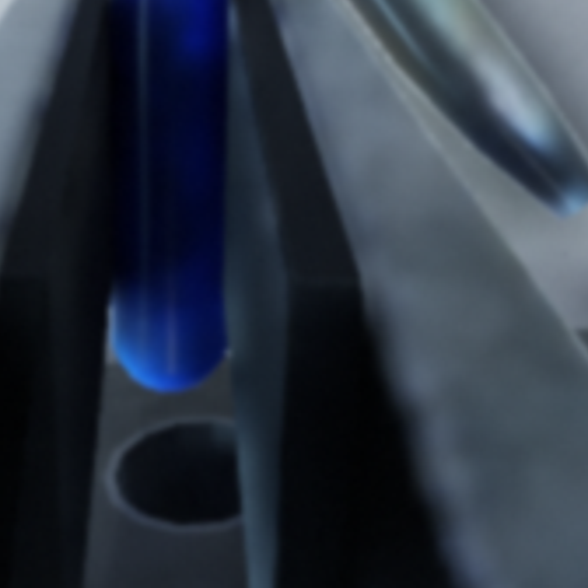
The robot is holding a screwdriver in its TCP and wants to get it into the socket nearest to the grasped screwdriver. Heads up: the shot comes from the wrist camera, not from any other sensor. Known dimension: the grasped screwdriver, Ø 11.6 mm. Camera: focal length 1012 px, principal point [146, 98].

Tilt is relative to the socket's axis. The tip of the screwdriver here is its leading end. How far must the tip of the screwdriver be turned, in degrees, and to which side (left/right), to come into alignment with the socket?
5 degrees, right
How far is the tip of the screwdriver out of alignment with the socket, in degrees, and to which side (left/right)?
5 degrees, left
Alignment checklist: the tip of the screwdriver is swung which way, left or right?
left
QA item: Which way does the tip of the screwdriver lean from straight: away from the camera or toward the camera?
The tip leans 5° away from the camera.
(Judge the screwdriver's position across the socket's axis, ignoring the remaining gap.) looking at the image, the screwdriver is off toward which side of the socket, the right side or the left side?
the left side
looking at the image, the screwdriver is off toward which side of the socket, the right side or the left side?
the left side
